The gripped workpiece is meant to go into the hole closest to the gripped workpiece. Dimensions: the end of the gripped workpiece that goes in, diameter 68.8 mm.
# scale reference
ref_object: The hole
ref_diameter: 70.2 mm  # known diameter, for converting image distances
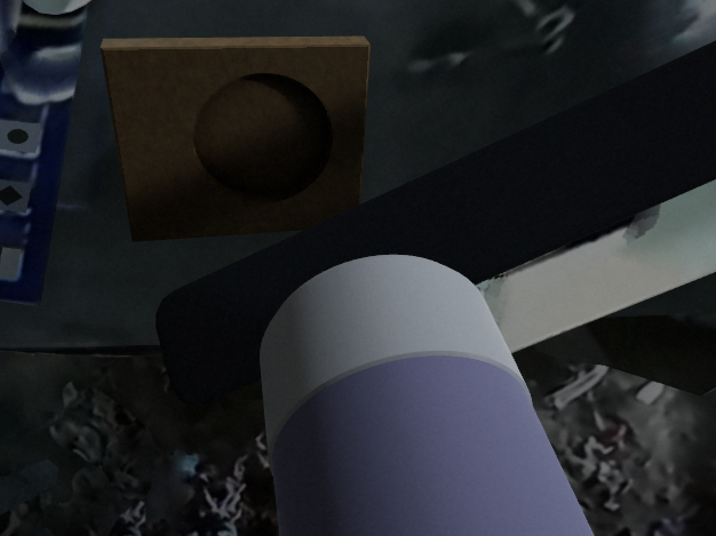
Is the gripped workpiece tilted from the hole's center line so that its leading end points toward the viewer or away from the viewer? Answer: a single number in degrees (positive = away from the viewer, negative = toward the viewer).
-5

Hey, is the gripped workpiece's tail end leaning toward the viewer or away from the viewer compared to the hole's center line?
Away

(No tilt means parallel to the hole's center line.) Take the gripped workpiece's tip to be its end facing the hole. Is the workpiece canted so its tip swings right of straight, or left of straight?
Right

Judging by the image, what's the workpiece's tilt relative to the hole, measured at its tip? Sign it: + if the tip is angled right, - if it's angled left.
3°

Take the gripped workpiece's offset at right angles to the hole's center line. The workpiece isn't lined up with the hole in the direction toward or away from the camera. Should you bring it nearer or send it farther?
Farther
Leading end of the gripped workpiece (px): [373, 333]
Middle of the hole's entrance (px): [264, 142]
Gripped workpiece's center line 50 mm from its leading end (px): [413, 480]
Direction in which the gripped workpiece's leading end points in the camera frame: [-0.18, -0.65, 0.74]
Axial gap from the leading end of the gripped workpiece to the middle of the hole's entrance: 165 mm
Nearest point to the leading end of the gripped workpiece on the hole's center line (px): [321, 363]
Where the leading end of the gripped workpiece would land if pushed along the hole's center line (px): [295, 122]
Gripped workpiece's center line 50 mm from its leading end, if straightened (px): [422, 466]
